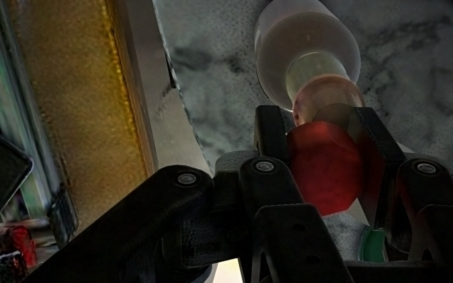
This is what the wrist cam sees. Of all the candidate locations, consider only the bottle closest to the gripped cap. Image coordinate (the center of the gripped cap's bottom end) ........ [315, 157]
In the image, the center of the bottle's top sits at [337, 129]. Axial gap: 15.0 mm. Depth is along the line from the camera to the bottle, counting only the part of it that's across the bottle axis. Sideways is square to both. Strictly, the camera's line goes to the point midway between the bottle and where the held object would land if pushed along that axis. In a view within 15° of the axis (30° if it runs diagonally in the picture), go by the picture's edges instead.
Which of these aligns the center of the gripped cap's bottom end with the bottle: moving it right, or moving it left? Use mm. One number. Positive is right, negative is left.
+10

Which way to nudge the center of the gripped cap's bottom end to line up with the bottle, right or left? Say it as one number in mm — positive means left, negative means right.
-10

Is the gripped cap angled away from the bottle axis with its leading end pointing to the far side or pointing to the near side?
near side

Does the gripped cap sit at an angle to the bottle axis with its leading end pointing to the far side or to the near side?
near side
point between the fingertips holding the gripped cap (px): [310, 134]
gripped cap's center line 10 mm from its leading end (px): [320, 173]
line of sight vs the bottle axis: 22.6 deg
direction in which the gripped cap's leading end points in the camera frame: [-0.01, -0.46, 0.89]
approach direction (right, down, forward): [0.04, -0.37, 0.93]
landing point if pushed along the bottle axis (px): [309, 139]
